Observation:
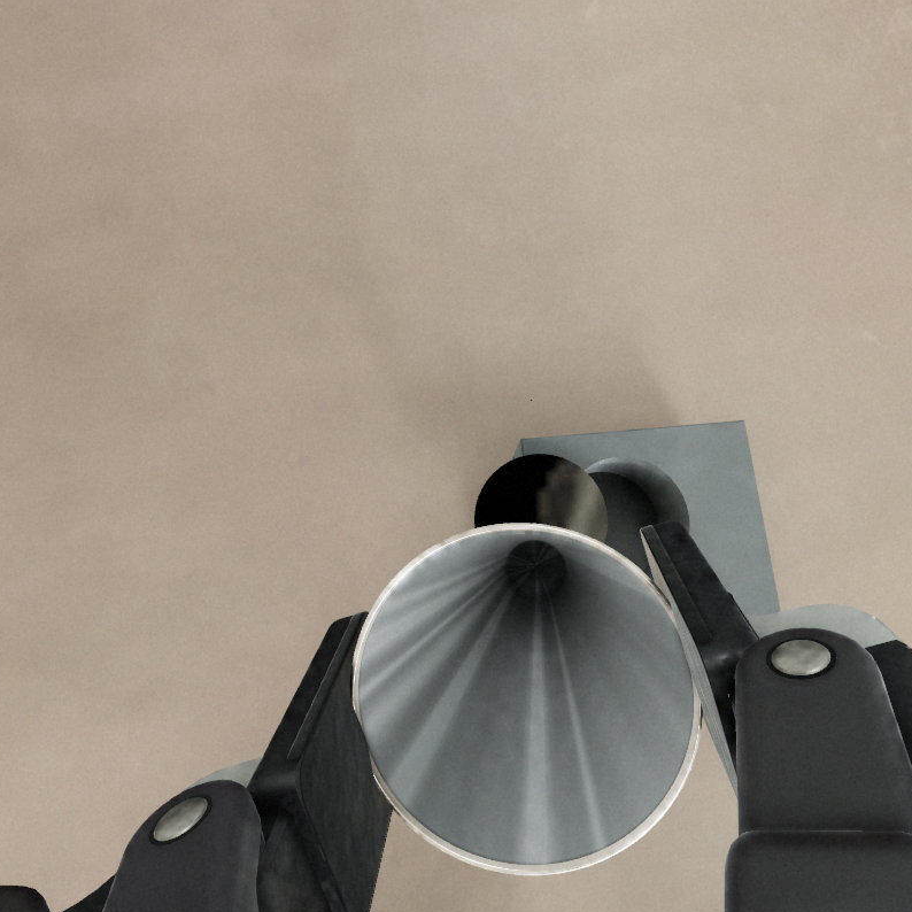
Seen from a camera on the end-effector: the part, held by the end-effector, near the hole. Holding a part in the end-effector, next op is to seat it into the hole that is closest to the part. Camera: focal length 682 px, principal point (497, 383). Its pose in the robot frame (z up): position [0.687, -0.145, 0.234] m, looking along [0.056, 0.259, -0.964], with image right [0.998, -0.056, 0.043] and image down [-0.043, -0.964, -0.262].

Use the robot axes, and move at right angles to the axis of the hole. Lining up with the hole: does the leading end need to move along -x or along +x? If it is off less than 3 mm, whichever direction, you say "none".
+x
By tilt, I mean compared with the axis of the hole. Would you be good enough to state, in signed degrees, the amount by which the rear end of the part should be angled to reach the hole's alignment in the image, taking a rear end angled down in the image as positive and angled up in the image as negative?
-15°
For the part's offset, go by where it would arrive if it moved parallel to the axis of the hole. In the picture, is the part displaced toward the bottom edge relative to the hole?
Yes
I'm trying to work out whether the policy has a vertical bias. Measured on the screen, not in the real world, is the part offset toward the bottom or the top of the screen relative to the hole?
Bottom
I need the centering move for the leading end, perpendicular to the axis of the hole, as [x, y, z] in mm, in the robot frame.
[28.9, -0.9, 0.0]
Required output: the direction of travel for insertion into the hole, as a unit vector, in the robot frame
[0.00, 0.00, -1.00]
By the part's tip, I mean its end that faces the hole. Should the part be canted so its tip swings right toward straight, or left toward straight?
Left
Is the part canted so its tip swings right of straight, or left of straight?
Right
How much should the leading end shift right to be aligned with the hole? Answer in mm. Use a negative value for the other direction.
29
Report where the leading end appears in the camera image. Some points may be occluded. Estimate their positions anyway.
(540, 519)
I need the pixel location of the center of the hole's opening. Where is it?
(625, 520)
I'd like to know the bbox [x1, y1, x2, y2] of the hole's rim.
[562, 457, 689, 587]
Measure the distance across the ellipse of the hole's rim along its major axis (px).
133
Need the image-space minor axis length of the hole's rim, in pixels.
125
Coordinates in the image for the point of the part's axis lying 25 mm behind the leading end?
(538, 539)
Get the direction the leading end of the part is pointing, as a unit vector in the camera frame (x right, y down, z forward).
[0.08, -0.01, 1.00]
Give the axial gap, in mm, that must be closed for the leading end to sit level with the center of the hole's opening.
Can't tell exactly from nearly end-on: probably 10 to 33 mm. A look from the side would settle it.
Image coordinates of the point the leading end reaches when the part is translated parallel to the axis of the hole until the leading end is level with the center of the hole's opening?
(535, 522)
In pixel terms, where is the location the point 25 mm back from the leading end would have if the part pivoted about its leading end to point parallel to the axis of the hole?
(550, 513)
